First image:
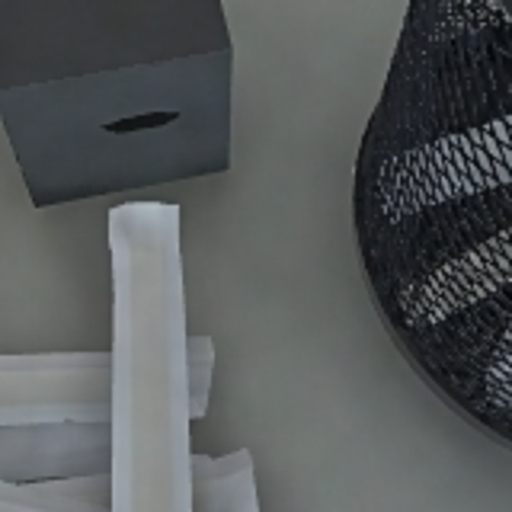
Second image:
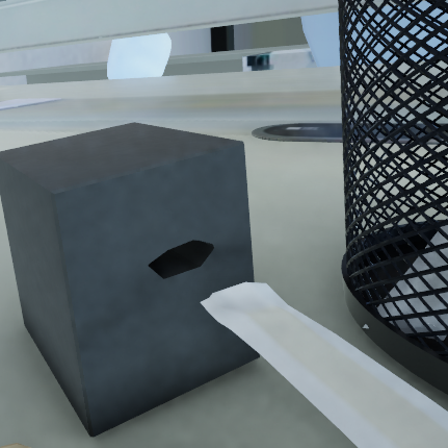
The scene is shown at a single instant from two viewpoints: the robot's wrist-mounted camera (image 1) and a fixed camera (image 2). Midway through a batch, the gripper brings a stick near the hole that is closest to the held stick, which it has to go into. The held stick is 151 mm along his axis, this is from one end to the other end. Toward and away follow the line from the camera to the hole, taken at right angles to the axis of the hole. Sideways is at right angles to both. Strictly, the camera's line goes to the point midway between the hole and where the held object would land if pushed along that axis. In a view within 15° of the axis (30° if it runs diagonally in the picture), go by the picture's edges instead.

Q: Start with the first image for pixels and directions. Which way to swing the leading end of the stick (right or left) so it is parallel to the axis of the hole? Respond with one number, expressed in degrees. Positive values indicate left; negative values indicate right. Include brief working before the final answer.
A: Leading end at (144,204)
30 mm back along its center line: (147,413)
If it were straight, that would be at (180,409)
The difference has a component of 33.1 px left
At about 7.44 px/mm, that's 33.1 / 7.44 = 4.4 mm
Its back end leans asin(4.4 / 30) = 8° that way, so its leading end points right
Answer: 8
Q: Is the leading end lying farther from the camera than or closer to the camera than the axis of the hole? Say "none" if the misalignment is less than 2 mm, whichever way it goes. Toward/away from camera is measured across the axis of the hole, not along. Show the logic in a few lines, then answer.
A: The first image: leading end at (144,204), hole at (140,122)
The second image: leading end at (231,292), hole at (182,258)
Let g be the gap along the axis, d the offset away from the first image's camera, and s the offset to the right in the first image
s ≈ -1.6 mm
In the first image it looks 12.3 mm out along the axis: 0.89 g + 0.46 d = 12.3
In the second image it looks 0.7 mm across the axis (down is positive): 0.73 d - 0.69 s = 0.7
Solving: g = 14.1 mm, d = -0.6 mm
Answer: none
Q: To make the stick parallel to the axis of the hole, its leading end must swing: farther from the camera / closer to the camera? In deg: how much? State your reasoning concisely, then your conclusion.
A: If it were straight, the stick would be seen about 67° from end-on
It's seen about 67° from end-on
Its back end leans 67 - 67 = 0°
Answer: 0 degrees
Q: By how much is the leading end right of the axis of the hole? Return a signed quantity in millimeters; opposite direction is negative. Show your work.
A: Leading end at (144,204), hole at (140,122)
Gap along the axis ≈ 14.2 mm
Pushed straight in, it lands at (130,122)
Its miss has a component of 10.0 px left
Scale that way ≈ 6.22 px/mm
Offset = 10.0 / 6.22 = 1.6 mm
Answer: -1.6
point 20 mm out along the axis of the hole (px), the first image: (161,239)
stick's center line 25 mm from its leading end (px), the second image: (385,419)
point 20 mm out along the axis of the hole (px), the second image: (271,311)
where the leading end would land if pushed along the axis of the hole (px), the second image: (173,257)
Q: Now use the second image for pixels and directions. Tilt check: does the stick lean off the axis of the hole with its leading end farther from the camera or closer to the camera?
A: farther
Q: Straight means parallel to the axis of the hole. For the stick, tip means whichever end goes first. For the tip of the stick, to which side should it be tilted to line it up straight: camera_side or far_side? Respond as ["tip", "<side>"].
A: ["tip", "camera_side"]
